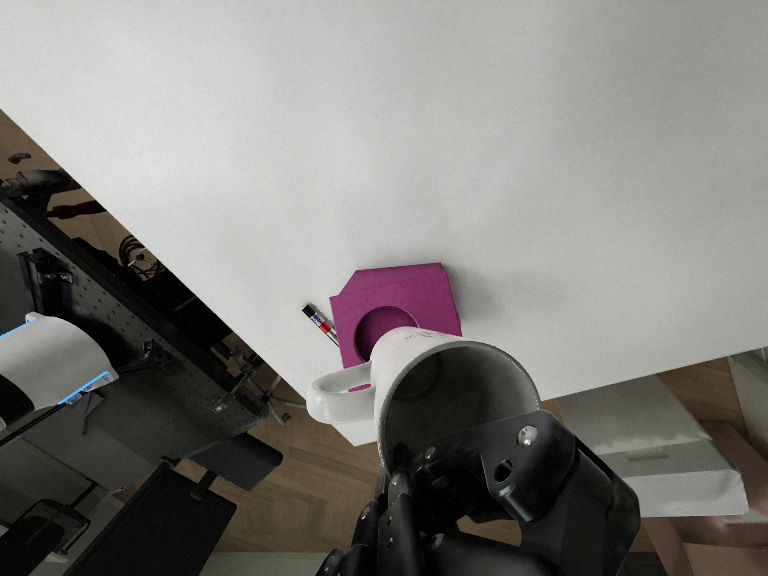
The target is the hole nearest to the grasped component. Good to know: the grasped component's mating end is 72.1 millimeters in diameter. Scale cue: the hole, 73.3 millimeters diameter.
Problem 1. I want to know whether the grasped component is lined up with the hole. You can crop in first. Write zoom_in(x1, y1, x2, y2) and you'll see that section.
zoom_in(340, 230, 520, 410)
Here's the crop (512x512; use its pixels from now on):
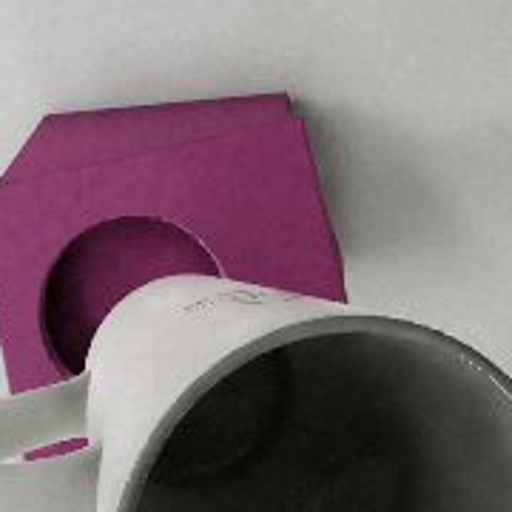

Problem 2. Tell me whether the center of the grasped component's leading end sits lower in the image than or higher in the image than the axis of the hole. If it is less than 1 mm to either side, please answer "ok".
lower

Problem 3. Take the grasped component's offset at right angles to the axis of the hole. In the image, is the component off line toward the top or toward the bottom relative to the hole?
Toward the bottom

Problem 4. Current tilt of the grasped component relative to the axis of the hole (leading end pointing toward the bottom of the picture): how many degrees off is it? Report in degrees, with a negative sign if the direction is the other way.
-3

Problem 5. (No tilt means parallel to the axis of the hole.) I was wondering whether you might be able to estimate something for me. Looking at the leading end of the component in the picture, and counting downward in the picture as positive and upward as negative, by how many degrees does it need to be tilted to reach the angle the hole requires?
+3°

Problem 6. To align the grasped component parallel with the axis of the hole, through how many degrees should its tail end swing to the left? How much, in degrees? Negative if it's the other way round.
9

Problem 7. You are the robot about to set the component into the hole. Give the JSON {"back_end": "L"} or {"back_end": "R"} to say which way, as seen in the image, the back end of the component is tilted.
{"back_end": "R"}

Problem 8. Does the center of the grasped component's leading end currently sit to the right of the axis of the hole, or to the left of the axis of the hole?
right

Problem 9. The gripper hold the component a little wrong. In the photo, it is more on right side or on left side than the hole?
Right side

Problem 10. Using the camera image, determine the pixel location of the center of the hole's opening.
(135, 311)

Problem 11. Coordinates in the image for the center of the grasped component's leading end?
(188, 379)

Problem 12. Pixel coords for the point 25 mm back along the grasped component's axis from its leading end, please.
(206, 399)

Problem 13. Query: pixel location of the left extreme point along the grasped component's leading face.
(83, 383)

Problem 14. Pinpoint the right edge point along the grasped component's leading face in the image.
(288, 375)

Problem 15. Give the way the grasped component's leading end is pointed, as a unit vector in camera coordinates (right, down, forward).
[-0.14, 0.03, 0.99]

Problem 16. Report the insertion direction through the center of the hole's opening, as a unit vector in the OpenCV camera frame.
[0.02, 0.08, 1.00]

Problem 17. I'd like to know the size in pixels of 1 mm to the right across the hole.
2.7

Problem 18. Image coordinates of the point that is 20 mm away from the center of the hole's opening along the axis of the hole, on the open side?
(135, 317)

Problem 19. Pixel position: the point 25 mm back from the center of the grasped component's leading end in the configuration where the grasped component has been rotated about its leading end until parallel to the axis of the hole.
(193, 395)

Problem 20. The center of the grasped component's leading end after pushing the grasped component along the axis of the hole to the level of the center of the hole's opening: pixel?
(182, 362)
